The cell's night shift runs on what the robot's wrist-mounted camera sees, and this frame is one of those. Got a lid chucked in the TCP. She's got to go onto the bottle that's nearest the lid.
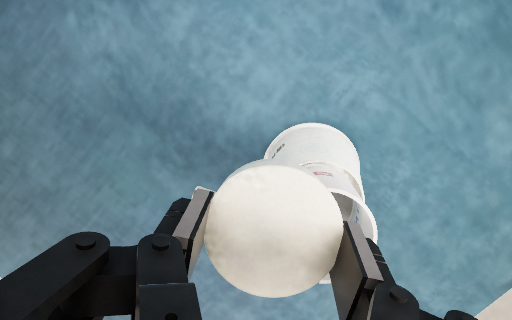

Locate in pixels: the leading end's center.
(272, 217)
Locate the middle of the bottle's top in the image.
(324, 237)
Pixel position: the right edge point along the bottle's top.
(377, 229)
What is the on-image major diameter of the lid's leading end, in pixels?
121 px
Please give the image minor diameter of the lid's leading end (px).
114 px
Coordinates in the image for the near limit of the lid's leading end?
(261, 159)
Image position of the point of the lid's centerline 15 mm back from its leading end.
(273, 230)
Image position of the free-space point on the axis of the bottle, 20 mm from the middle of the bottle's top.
(331, 259)
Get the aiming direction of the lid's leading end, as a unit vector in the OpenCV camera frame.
[0.03, -0.18, 0.98]
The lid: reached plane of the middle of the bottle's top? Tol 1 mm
No
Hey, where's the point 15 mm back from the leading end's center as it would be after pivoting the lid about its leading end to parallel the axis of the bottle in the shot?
(272, 232)
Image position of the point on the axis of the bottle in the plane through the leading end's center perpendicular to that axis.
(327, 245)
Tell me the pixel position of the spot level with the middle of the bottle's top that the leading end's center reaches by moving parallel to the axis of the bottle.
(272, 211)
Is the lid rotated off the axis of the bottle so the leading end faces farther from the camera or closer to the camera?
Farther
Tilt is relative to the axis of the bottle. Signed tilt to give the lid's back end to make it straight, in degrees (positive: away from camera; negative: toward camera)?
+2.6°
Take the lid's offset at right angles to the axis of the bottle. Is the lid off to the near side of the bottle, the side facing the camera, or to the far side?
near
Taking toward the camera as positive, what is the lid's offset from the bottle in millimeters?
16.9 mm
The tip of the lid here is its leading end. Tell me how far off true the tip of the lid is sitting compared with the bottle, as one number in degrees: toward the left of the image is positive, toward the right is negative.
1.9°
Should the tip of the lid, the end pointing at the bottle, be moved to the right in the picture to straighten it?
Yes
